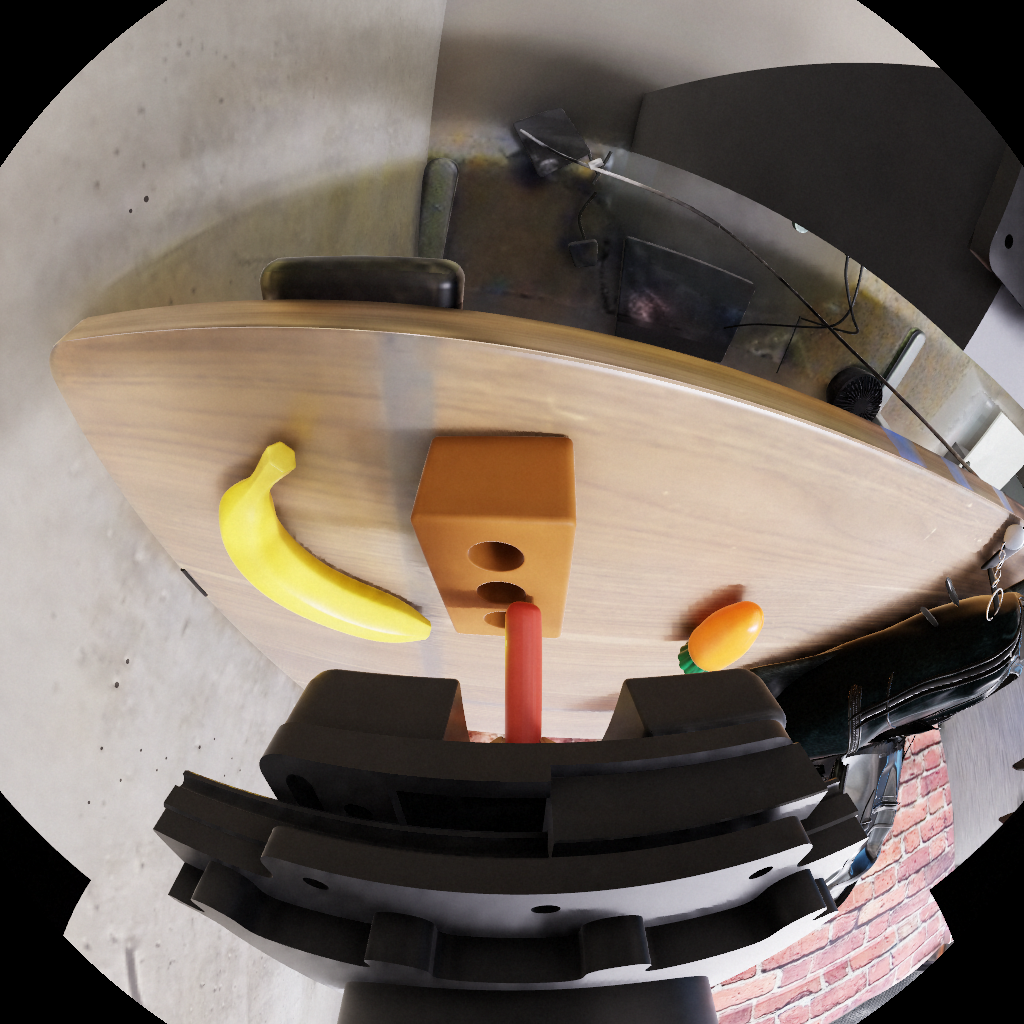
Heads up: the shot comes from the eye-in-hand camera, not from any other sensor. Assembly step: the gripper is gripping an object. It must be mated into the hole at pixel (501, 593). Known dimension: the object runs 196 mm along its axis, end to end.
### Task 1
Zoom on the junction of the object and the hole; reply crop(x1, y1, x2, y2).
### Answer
crop(370, 530, 620, 780)
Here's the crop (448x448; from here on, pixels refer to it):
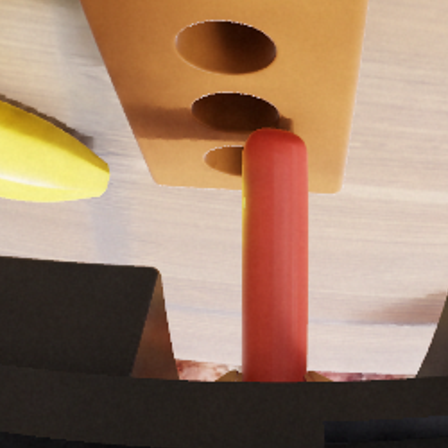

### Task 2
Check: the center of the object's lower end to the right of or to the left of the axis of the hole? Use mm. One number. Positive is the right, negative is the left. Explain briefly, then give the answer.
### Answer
Leading end at [275, 133], hole at [234, 113]
Gap along the axis ≈ 1.7 mm
Pushed straight in, it lands at [275, 126]
Its miss has a component of 41.4 px to the right
Scale that way ≈ 4.33 px/mm
Offset = 41.4 / 4.33 = 9.6 mm
So: 9.6

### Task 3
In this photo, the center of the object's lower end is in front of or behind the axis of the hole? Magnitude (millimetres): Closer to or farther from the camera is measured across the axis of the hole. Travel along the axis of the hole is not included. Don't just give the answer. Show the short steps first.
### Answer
Leading end at [275, 133], hole at [234, 113]
Gap along the axis ≈ 1.7 mm
Pushed straight in, it lands at [275, 126]
Its miss has a component of 10.1 px away from the viewer
Scale that way ≈ 1.95 px/mm
Offset = 10.1 / 1.95 = 5.2 mm
So: 5.2 mm behind

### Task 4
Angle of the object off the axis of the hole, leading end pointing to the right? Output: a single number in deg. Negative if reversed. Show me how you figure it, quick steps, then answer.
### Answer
Leading end at [275, 133]
50 mm back along its center line: [256, 346]
If it were straight, that would be at [261, 346]
The difference has a component of 5.0 px to the left
At about 4.85 px/mm, that's 5.0 / 4.85 = 1.0 mm
Its back end leans asin(1.0 / 50) = 1° that way, so its leading end points to the right
So: 1

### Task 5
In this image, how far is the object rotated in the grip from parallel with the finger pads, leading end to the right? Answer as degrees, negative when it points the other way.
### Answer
4

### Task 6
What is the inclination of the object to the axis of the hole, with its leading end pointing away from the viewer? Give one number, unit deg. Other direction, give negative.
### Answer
-1
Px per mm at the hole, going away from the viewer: 2.0
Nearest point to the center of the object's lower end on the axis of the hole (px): [234, 120]
